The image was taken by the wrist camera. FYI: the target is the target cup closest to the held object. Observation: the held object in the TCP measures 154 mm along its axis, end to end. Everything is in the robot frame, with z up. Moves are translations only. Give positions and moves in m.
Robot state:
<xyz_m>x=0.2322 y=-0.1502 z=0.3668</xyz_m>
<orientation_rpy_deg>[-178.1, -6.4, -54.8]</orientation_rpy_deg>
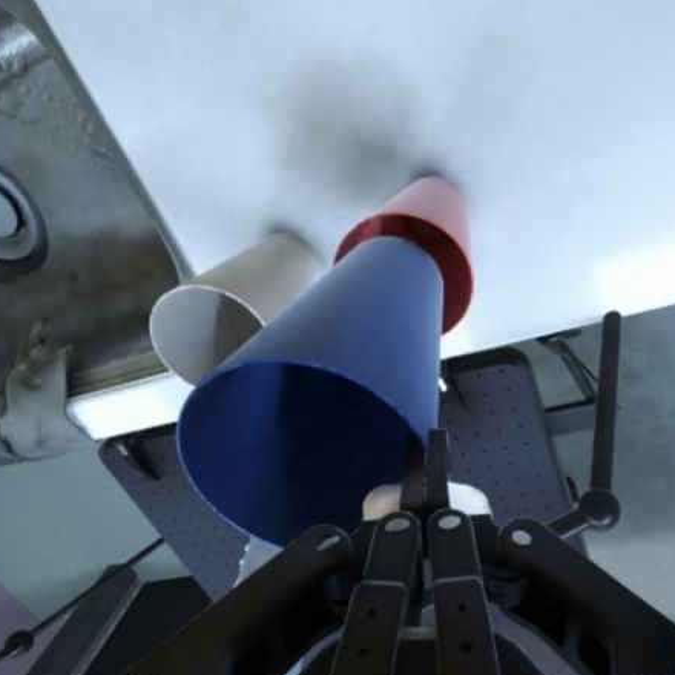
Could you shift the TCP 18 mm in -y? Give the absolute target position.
x=0.2322 y=-0.1682 z=0.3668
